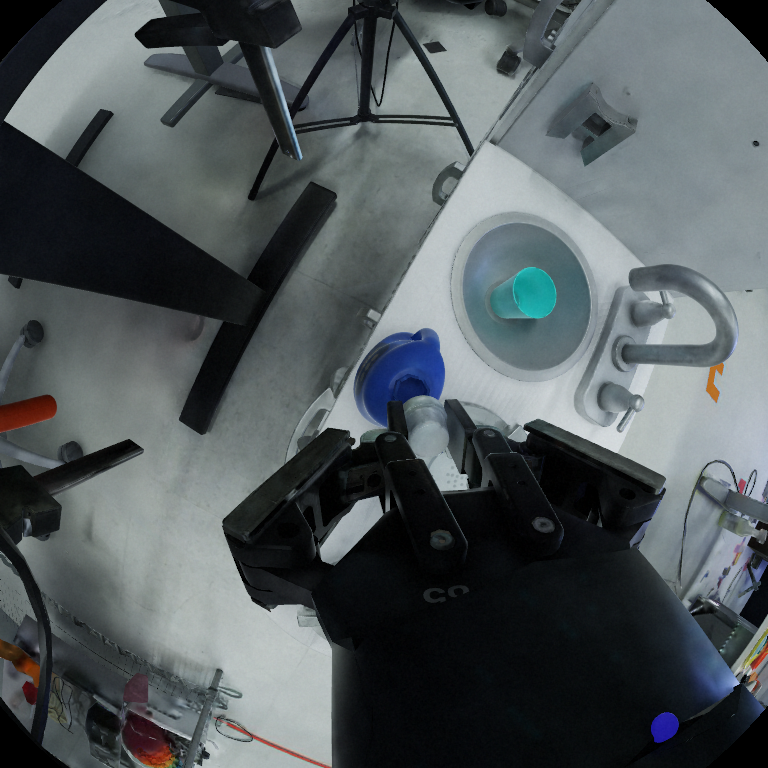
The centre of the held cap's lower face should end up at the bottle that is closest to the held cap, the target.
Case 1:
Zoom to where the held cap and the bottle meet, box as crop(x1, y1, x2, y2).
crop(370, 330, 510, 470)
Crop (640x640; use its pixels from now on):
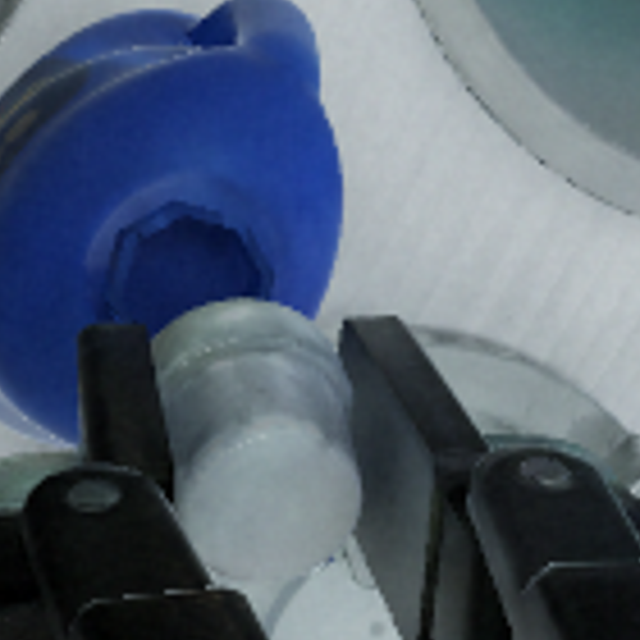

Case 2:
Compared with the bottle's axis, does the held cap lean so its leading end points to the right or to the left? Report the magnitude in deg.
right, 2°

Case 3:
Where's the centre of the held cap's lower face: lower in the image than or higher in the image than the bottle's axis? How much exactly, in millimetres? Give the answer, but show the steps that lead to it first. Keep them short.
Leading end at [235, 394], bottle at [192, 287]
Gap along the axis ≈ 7.1 mm
Pushed straight on, it lands at [222, 383]
Its miss has a component of 96.5 px toward the bottom of the picture
Scale that way ≈ 8.55 px/mm
Offset = 96.5 / 8.55 = 11.3 mm
=> lower, 11.3 mm

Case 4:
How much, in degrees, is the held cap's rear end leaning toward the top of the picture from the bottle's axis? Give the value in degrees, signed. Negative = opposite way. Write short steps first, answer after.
Leading end at [235, 394]
20 mm back along its center line: [266, 491]
If it were straight, that would be at [276, 431]
The difference has a component of 62.1 px toward the bottom of the picture
At about 9.69 px/mm, that's 62.1 / 9.69 = 6.4 mm
Its rear end leans asin(6.4 / 20) = 19° that way, so its leading end points toward the top of the picture
=> -19
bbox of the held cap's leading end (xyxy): [125, 296, 342, 487]
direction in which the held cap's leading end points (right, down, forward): [-0.06, -0.40, 0.91]
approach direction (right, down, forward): [-0.10, -0.09, 0.99]
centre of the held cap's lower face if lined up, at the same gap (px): [204, 295]
